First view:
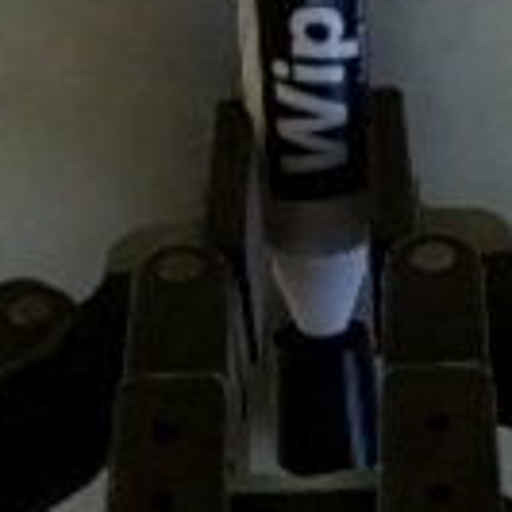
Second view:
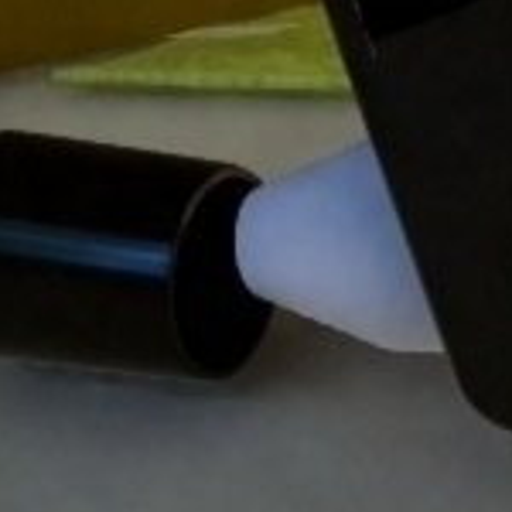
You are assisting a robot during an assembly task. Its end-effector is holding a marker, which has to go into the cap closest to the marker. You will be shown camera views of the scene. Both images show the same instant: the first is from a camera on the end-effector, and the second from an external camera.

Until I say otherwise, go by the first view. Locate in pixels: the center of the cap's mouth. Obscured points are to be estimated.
(321, 335)
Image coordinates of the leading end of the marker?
(322, 322)
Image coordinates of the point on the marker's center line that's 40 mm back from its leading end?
(308, 91)
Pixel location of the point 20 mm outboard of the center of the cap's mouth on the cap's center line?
(313, 221)
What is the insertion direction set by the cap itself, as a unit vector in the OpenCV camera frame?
[0.05, 0.97, 0.26]
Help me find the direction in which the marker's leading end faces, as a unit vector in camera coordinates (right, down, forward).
[0.03, 0.93, 0.37]
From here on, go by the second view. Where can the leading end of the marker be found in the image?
(266, 242)
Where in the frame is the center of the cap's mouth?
(228, 274)
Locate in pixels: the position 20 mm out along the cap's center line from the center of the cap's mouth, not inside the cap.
(494, 311)
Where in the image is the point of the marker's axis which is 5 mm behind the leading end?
(328, 241)
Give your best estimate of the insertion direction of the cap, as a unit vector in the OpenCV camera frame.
[-0.81, -0.11, 0.57]
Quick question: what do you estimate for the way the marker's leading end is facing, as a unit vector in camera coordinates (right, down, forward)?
[-0.79, 0.00, 0.62]
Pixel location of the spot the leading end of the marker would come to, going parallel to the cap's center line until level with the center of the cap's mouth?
(221, 236)
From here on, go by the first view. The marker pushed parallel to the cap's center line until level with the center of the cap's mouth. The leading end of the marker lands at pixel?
(324, 343)
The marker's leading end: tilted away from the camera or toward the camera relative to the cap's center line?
Away
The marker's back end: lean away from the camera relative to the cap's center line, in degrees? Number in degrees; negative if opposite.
-7
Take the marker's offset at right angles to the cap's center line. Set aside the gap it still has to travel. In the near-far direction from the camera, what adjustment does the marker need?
Move it farther from the camera.
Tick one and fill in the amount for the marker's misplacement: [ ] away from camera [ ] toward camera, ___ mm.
Toward camera, 3.2 mm
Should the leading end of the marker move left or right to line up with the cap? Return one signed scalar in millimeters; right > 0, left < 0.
-0.4
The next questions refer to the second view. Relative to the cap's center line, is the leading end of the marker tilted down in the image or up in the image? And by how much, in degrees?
Down, 6 degrees
